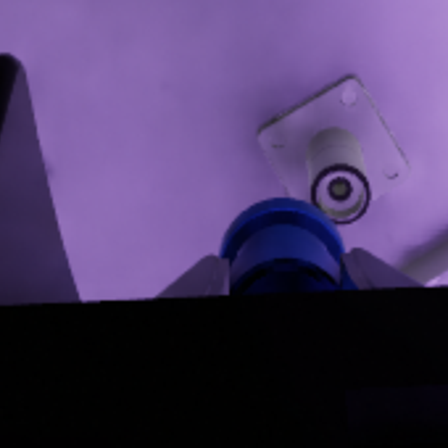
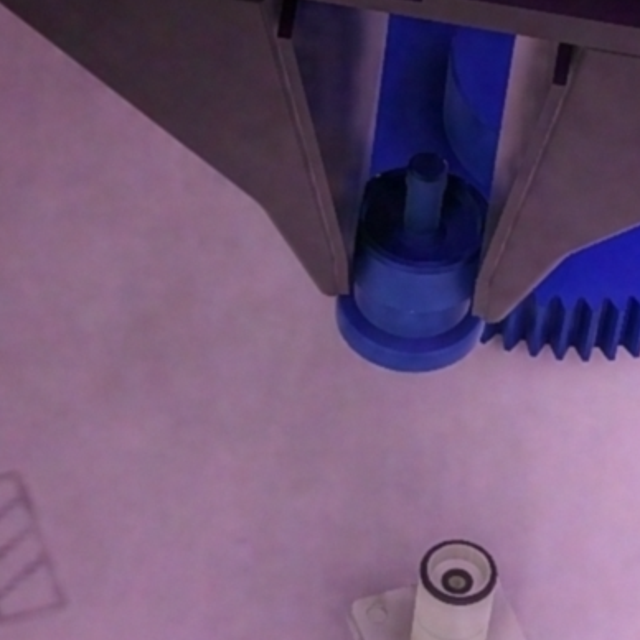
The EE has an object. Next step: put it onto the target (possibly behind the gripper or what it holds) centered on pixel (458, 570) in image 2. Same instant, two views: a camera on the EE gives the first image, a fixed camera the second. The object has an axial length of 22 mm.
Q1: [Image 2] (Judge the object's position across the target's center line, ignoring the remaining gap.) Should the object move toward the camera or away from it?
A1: toward
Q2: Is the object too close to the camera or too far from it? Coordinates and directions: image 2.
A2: Too far
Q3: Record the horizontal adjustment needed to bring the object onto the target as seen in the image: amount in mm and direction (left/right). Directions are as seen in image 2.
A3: 8.5 mm right
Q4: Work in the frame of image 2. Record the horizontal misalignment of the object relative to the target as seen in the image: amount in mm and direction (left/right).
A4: 8.5 mm left
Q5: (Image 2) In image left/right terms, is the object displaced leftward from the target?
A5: Yes
